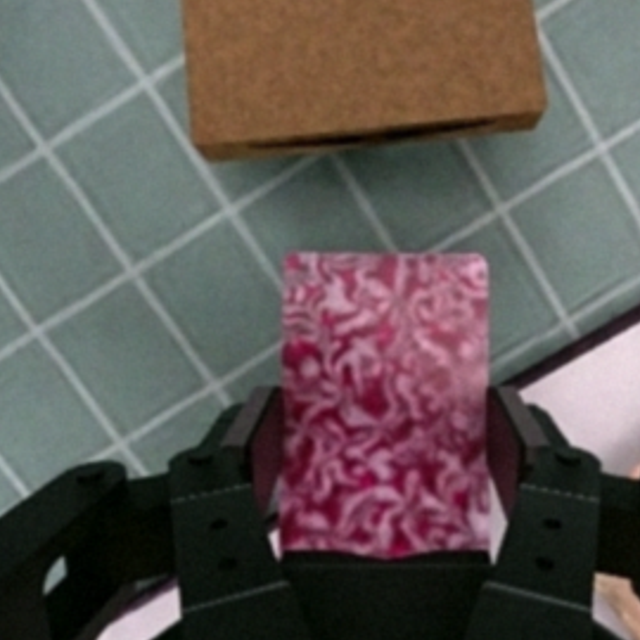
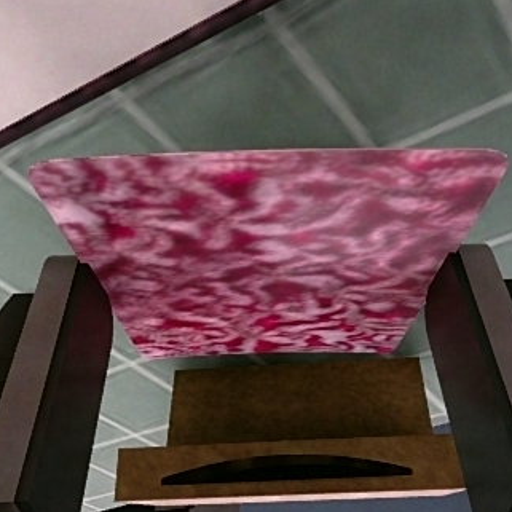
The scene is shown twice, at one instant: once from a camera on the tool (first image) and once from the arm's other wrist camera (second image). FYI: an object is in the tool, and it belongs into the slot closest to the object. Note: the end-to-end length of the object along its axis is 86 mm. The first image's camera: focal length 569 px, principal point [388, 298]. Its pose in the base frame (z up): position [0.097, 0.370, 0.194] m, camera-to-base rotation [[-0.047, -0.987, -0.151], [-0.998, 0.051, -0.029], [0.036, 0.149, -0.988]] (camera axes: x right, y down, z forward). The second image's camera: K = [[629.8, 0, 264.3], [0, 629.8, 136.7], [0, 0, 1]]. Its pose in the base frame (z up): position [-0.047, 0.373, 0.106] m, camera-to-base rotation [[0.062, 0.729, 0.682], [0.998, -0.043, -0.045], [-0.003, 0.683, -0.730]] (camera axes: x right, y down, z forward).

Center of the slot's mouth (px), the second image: [284, 467]
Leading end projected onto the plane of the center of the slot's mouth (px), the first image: [376, 167]
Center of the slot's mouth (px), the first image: [373, 137]
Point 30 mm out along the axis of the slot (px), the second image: [271, 456]
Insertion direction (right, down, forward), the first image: [-0.11, -0.99, 0.12]
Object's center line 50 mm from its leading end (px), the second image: [268, 271]
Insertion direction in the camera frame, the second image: [0.12, 0.51, 0.85]
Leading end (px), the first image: [385, 253]
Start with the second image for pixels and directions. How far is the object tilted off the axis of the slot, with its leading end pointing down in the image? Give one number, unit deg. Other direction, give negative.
2.2
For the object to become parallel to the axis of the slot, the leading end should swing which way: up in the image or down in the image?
Up
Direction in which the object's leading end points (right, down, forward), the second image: [0.00, 0.55, 0.83]
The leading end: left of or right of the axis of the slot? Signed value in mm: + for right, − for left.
-1.1
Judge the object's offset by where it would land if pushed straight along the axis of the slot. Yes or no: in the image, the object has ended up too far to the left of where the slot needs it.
Yes
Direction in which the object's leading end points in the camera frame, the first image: [0.00, -1.00, 0.09]
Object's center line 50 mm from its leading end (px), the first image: [384, 435]
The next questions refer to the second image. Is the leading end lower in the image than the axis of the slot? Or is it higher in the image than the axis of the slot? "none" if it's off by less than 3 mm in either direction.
Higher
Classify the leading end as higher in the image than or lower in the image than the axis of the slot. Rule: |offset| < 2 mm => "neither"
Higher
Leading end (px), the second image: [268, 353]
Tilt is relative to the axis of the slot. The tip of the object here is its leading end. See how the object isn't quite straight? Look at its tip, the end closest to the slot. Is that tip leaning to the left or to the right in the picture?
Left
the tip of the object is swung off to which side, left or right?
left
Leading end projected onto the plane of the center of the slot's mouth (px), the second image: [279, 374]
